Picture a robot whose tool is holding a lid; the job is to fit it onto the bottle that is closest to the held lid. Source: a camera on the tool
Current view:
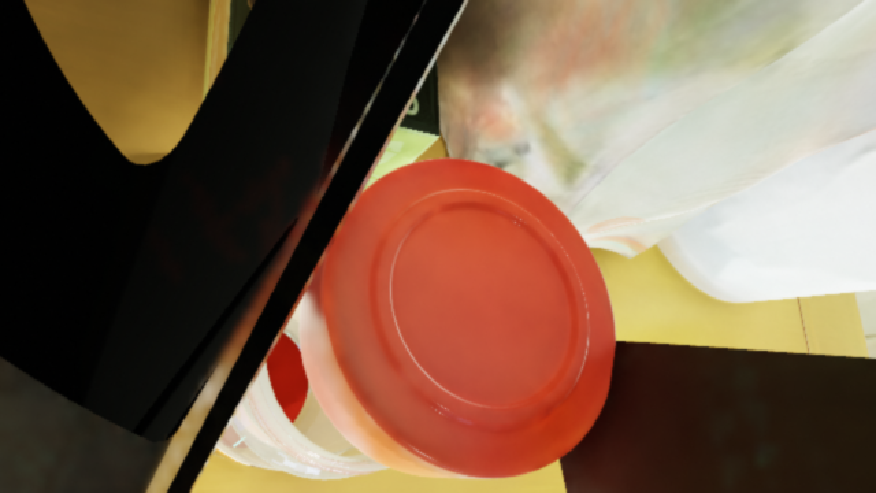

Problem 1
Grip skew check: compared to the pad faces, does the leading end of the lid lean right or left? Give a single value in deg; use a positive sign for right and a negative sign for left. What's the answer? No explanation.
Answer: -1
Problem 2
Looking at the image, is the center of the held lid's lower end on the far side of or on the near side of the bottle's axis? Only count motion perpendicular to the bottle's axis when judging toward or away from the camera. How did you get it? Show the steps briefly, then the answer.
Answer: Leading end at [433, 332], bottle at [376, 345]
Gap along the axis ≈ 5.1 mm
Pushed straight on, it lands at [421, 335]
Its miss has a component of 46.4 px to the far side
Scale that way ≈ 4.7 px/mm
Offset = 46.4 / 4.7 = 9.9 mm
Final answer: far side
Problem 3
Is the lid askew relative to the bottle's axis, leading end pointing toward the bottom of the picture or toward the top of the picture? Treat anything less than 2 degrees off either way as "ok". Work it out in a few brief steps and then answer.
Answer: Leading end at [433, 332]
20 mm back along its center line: [485, 301]
If it were straight, that would be at [492, 315]
The difference has a component of 15.3 px toward the top of the picture
At about 6.3 px/mm, that's 15.3 / 6.3 = 2.4 mm
Its tail end leans asin(2.4 / 20) = 7° that way, so its leading end points toward the bottom of the picture
Final answer: down
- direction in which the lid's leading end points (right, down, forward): [-0.42, 0.37, 0.83]
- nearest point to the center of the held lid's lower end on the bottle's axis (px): [386, 342]
